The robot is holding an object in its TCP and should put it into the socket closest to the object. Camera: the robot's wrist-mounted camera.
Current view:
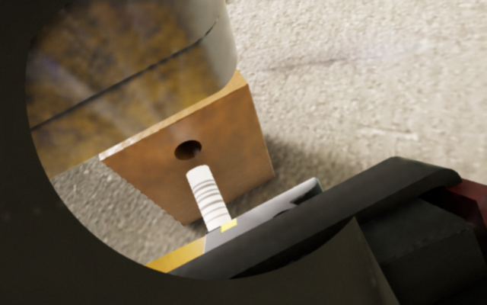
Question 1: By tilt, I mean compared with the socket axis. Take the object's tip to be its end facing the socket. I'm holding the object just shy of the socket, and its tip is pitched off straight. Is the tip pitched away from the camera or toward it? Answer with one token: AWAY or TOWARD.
TOWARD
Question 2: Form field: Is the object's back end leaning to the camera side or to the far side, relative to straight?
The back end leans 14° to the far side.
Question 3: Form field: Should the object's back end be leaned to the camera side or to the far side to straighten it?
The back end should be leaned 14° to the camera side.
